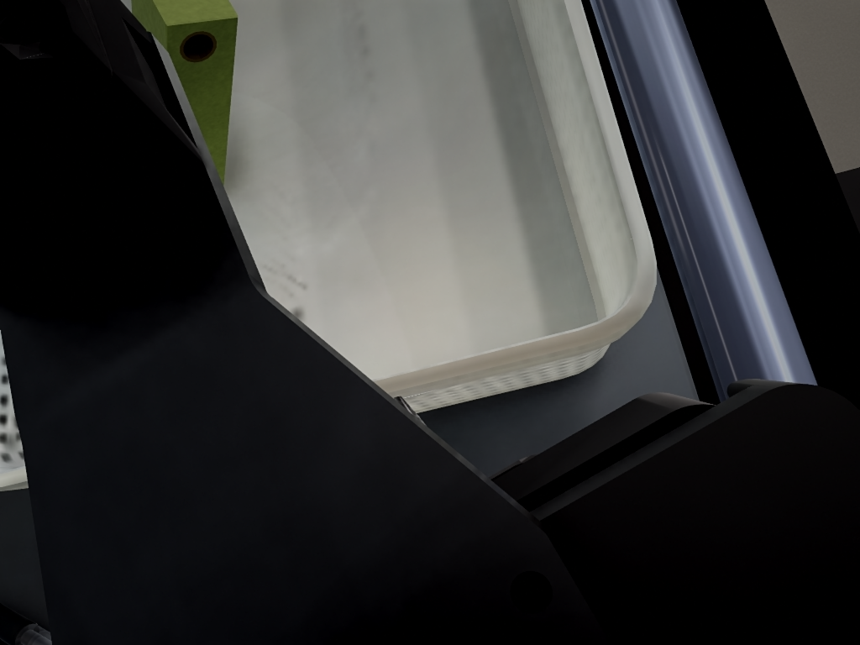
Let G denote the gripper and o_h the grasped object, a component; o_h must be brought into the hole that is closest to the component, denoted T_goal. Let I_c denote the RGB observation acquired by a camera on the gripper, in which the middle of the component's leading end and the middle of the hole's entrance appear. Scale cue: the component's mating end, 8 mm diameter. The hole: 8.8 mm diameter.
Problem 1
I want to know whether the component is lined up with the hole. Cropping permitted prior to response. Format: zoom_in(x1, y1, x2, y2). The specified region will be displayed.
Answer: zoom_in(90, 0, 590, 500)
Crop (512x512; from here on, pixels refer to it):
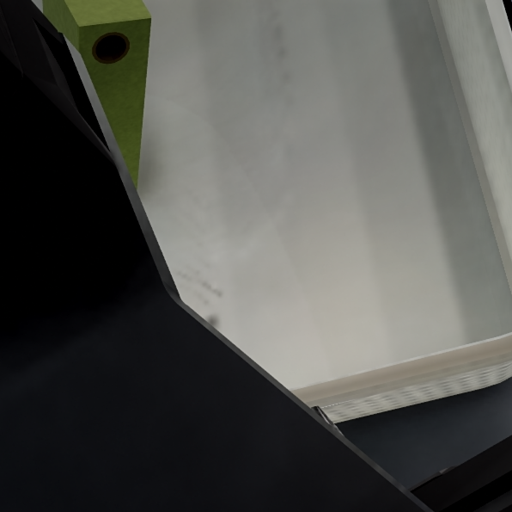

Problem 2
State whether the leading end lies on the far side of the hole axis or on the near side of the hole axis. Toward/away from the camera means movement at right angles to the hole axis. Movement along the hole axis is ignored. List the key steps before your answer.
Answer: Leading end at (313, 406), hole at (111, 48)
Gap along the axis ≈ 120.3 mm
Pushed straight in, it lands at (114, 52)
Its miss has a component of 5.6 px to the far side
Scale that way ≈ 2.73 px/mm
Offset = 5.6 / 2.73 = 2.1 mm
So: Far side

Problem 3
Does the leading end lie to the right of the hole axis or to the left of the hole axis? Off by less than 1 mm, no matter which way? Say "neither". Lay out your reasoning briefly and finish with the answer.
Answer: Leading end at (313, 406), hole at (111, 48)
Gap along the axis ≈ 120.3 mm
Pushed straight in, it lands at (114, 52)
Its miss has a component of 1.0 px right
Scale that way ≈ 3.54 px/mm
Offset = 1.0 / 3.54 = 0.3 mm
So: neither

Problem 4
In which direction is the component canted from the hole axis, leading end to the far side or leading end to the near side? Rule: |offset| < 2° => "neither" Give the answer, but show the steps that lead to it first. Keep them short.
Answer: Leading end at (313, 406)
10 mm back along its center line: (333, 443)
If it were straight, that would be at (334, 442)
The difference has a component of 0.0 px to the near side
At about 1.04 px/mm, that's 0.0 / 1.04 = 0.0 mm
Its tail end leans asin(0.0 / 10) = 0° that way
So: neither
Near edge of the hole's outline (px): (104, 37)
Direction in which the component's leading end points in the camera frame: [-0.46, -0.81, 0.35]
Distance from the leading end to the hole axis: 2.1 mm
